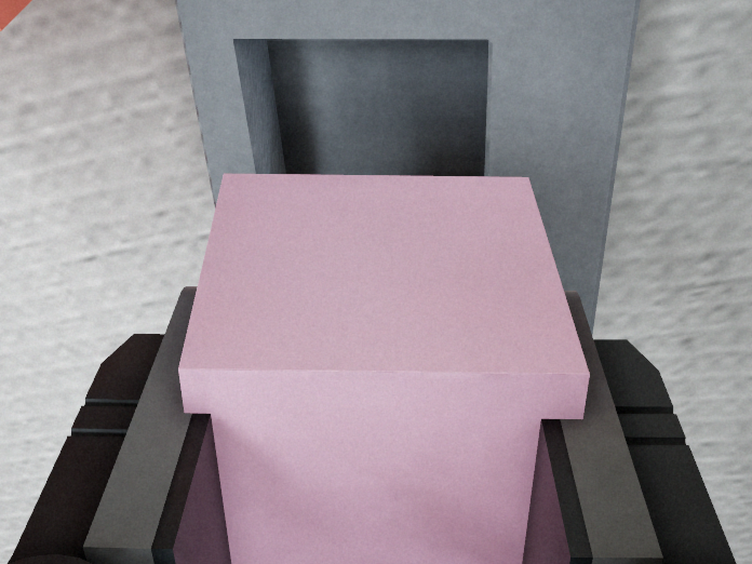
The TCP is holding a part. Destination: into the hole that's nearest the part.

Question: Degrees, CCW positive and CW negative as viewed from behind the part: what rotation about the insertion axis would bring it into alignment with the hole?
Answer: 2°

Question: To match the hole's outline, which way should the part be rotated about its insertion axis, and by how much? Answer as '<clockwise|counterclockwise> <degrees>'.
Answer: counterclockwise 2

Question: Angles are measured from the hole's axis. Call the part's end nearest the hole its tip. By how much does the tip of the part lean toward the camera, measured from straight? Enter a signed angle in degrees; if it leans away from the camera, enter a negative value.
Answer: -6°

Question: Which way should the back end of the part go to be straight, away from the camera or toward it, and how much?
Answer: Away from the camera, 6 degrees.

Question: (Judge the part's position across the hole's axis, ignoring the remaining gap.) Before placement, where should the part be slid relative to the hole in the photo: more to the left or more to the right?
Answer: It should be slid more to the left.

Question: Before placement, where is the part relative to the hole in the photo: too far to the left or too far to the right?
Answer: It's too far to the right.

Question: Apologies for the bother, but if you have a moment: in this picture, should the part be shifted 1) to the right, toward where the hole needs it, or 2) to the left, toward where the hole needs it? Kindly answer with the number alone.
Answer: 2

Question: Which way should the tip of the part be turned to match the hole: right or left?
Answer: Right

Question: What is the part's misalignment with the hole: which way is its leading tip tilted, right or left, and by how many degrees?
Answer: Left, 3 degrees
